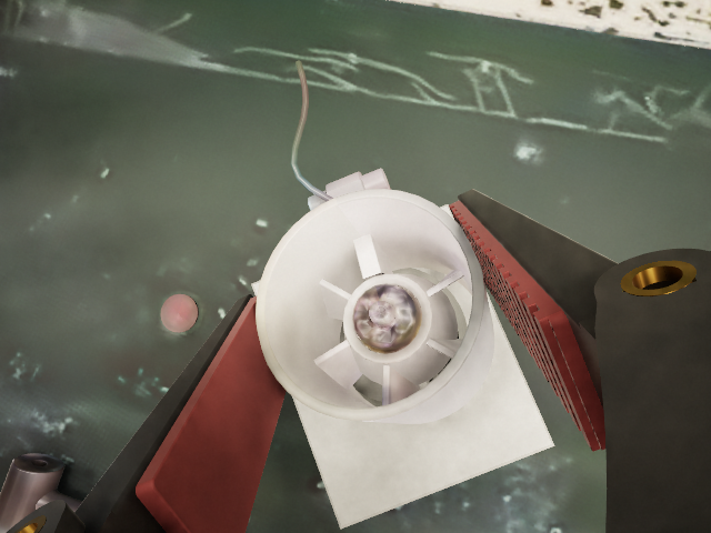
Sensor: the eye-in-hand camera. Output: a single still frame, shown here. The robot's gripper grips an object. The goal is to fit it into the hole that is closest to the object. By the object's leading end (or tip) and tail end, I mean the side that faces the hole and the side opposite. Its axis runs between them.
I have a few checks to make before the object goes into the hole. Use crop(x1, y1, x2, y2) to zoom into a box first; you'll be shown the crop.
crop(270, 220, 550, 500)
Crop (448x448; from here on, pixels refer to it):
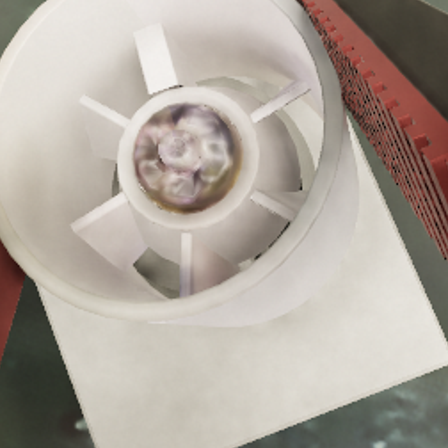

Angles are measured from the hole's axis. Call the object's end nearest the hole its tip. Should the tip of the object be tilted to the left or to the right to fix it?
The tip should be tilted to the left.

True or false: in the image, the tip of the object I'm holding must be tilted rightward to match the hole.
False

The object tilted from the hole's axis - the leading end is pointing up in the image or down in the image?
Down

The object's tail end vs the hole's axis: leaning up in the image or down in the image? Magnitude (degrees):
12° up

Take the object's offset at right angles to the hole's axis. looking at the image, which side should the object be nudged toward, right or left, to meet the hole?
left

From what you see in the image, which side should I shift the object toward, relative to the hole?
The left

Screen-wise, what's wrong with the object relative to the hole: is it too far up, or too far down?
It's too far up on the screen.

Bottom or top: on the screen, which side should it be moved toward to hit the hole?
bottom
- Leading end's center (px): (223, 189)
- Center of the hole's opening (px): (198, 190)
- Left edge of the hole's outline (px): (80, 190)
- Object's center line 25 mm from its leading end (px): (195, 164)
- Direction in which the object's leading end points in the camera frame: [0.32, 0.32, 0.89]

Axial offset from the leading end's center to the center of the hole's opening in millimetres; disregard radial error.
Unclear from nearly end-on: probably 9 to 28 mm. A look from the side would help.
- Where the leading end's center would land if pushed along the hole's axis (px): (220, 187)
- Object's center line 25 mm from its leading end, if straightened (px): (228, 193)
